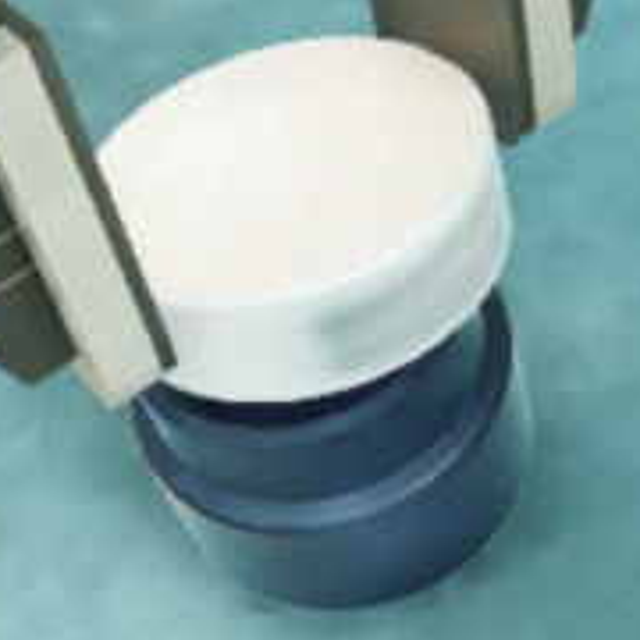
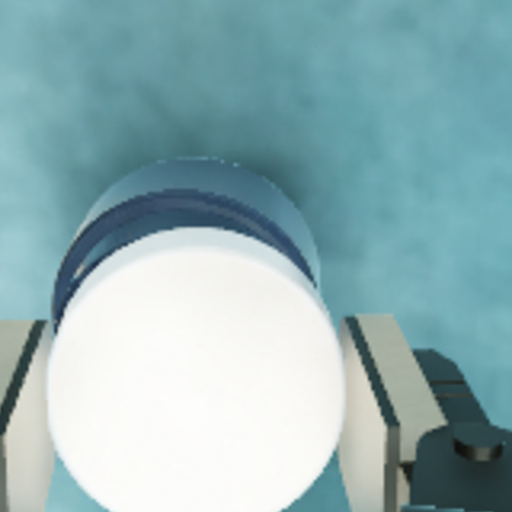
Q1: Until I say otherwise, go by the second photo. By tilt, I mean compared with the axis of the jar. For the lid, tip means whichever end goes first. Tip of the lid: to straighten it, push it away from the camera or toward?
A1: Toward
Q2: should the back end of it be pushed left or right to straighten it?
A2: left
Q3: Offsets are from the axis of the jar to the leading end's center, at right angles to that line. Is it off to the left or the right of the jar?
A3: right
